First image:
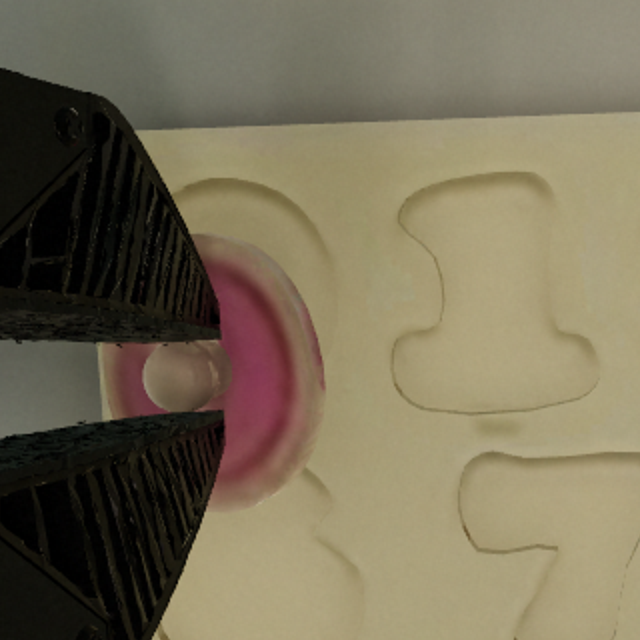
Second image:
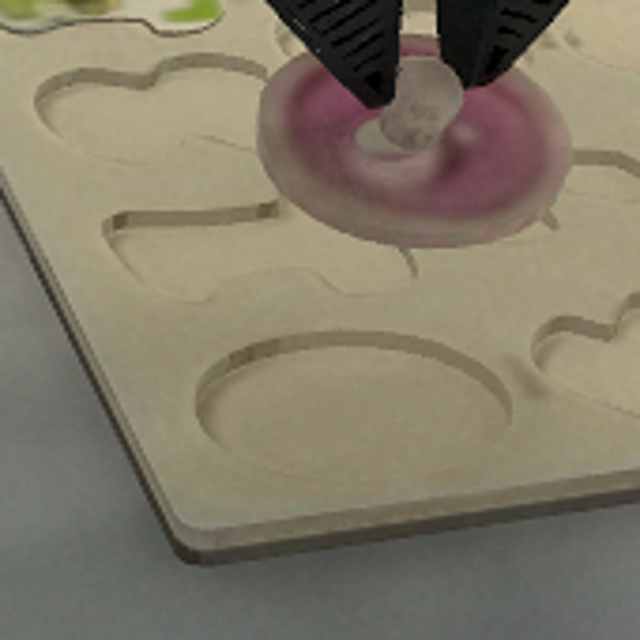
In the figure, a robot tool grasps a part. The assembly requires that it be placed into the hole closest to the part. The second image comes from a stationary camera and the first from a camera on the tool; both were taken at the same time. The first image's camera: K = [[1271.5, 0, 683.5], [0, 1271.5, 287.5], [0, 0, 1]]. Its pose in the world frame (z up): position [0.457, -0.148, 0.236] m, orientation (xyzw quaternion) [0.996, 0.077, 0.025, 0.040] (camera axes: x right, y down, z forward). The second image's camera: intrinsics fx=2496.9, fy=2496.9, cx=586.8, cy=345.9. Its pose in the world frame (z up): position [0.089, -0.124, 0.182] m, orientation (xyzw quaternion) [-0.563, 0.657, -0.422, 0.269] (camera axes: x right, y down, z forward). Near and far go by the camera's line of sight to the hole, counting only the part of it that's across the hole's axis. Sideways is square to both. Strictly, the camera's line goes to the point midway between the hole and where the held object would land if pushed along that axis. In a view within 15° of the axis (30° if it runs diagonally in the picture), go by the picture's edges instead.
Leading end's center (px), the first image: [214, 371]
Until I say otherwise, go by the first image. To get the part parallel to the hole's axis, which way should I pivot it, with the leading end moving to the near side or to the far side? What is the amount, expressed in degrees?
18° to the far side
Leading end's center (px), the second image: [415, 148]
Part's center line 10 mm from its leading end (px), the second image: [430, 96]
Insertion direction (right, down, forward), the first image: [-0.04, -0.08, 1.00]
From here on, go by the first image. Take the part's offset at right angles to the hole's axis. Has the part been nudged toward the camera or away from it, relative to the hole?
Toward it
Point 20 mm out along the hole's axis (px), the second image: [365, 279]
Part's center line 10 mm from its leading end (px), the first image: [173, 382]
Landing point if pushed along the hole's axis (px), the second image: [394, 367]
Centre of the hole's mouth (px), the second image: [354, 402]
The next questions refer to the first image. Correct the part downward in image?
No
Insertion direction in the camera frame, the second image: [-0.12, 0.86, 0.50]
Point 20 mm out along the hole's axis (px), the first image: [194, 309]
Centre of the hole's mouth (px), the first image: [230, 299]
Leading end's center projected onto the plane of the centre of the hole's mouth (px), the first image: [275, 343]
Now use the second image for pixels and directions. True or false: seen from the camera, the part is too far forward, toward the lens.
False
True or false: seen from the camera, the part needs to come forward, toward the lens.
True
